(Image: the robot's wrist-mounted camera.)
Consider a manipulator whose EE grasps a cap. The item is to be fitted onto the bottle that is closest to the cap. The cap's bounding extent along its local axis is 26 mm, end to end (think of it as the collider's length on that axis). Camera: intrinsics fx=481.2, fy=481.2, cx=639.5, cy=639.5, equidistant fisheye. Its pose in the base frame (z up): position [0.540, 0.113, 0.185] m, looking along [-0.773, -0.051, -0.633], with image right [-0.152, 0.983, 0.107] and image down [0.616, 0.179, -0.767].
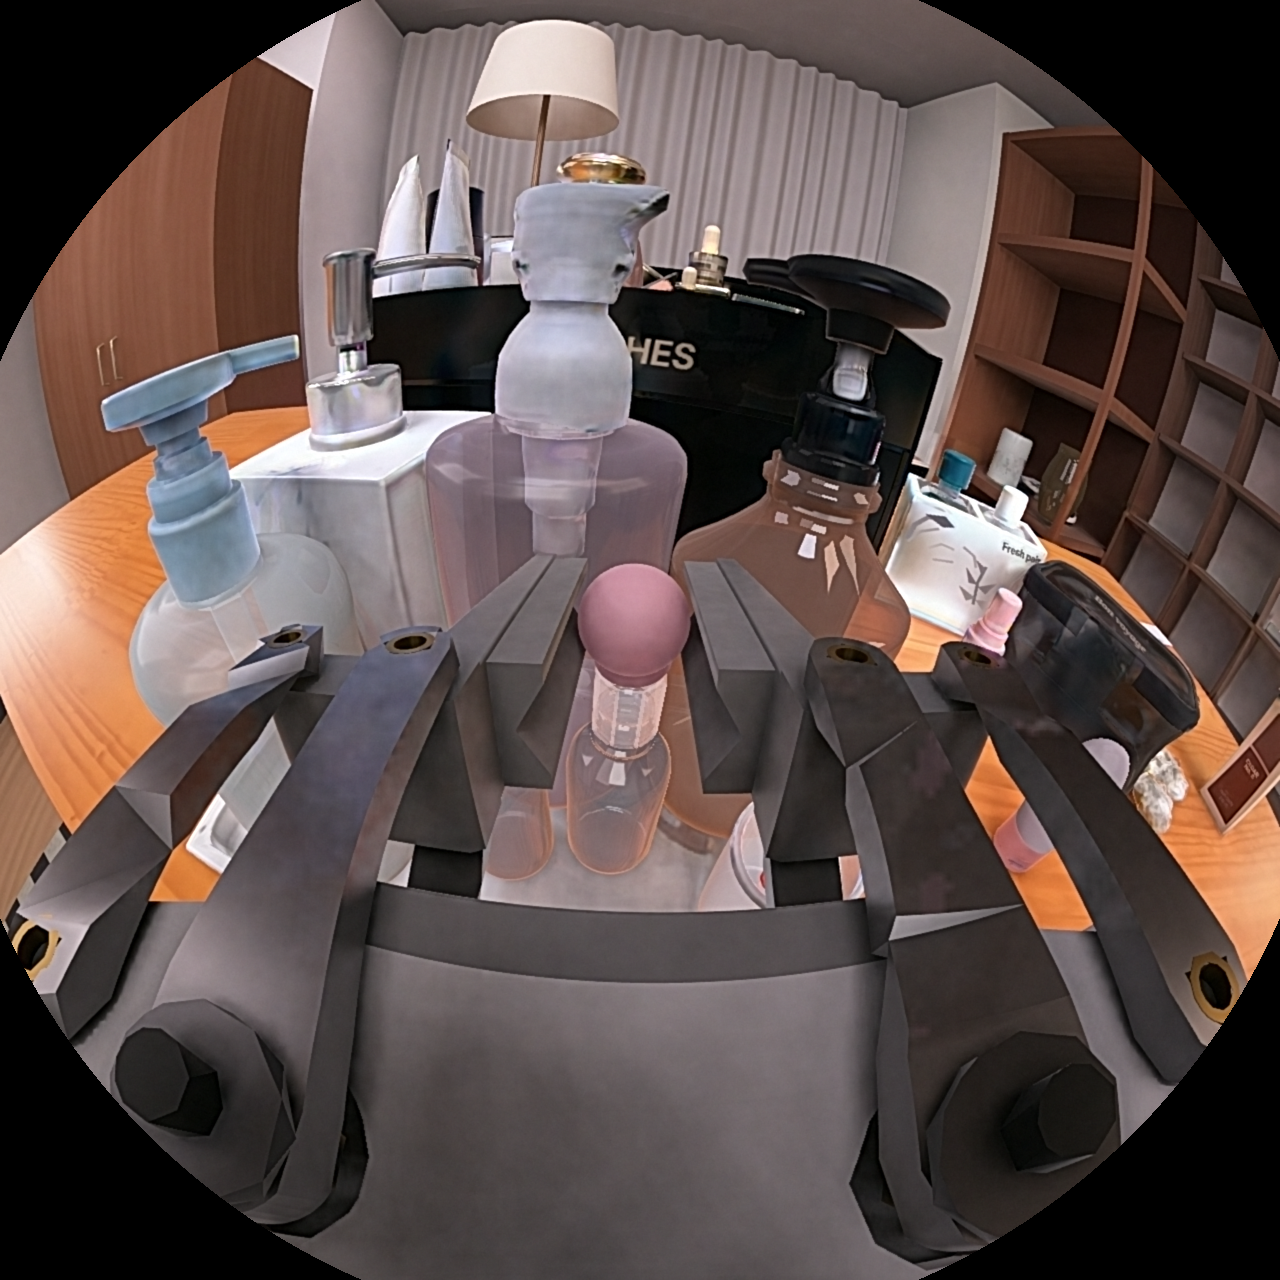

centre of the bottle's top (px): [631, 668]
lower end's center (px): [633, 656]
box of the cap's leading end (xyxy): [593, 627, 672, 688]
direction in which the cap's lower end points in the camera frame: [-0.03, 0.66, 0.75]
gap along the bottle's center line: 2 mm
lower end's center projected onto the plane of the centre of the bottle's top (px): [632, 662]
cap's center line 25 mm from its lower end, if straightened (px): [644, 569]

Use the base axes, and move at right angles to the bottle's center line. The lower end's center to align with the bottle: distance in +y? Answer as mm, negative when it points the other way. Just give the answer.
0

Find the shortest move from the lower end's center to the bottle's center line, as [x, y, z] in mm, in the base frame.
[2.3, 0.3, 0.0]

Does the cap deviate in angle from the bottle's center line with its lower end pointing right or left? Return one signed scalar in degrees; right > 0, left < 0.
+4

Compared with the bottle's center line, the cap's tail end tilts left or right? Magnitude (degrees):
left, 4°

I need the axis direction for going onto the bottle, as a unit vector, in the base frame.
[0.00, 0.00, -1.00]

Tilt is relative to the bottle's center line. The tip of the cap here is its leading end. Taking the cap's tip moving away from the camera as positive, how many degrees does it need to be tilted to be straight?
-10°

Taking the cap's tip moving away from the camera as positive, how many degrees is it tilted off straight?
10°
